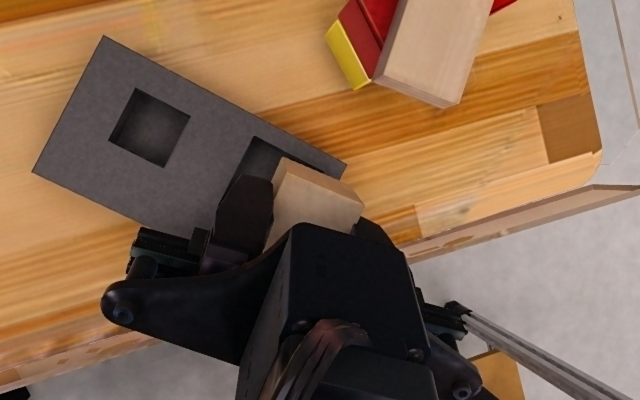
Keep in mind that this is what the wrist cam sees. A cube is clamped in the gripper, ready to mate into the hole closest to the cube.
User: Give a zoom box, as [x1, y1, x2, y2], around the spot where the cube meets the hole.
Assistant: [150, 50, 440, 340]
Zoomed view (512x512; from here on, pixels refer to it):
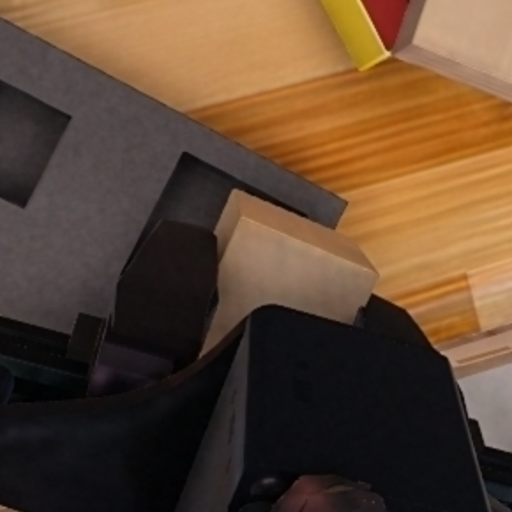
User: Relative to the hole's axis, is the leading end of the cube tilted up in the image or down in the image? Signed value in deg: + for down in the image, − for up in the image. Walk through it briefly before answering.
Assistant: Leading end at (267, 273)
20 mm back along its center line: (275, 299)
If it were straight, that would be at (282, 279)
The difference has a component of 20.3 px down in the image
At about 4.96 px/mm, that's 20.3 / 4.96 = 4.1 mm
Its back end leans asin(4.1 / 20) = 12° that way, so its leading end points up in the image
So: -12
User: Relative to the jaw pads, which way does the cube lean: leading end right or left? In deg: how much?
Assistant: 0°
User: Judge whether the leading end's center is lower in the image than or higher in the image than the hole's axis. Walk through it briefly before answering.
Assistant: Leading end at (267, 273), hole at (215, 247)
Gap along the axis ≈ 8.5 mm
Pushed straight in, it lands at (262, 271)
Its miss has a component of 24.3 px down in the image
Scale that way ≈ 4.37 px/mm
Offset = 24.3 / 4.37 = 5.6 mm
So: lower
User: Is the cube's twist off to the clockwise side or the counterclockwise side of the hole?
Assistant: counterclockwise
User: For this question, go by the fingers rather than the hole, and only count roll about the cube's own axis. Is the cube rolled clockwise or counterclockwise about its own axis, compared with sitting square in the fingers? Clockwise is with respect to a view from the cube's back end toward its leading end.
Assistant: clockwise
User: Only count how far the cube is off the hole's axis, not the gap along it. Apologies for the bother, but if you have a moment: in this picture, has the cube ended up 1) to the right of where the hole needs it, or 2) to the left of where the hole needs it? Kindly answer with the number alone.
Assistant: 1
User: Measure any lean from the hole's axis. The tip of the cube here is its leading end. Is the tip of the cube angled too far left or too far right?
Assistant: Too far right
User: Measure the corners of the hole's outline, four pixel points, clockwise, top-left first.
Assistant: (183, 150), (309, 215), (245, 342), (117, 279)
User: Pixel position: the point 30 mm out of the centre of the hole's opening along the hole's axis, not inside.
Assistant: (229, 252)
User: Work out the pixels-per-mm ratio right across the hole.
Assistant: 4.4
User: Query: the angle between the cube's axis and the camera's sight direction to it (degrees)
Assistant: 16
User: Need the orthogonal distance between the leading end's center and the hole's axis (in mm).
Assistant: 12.1
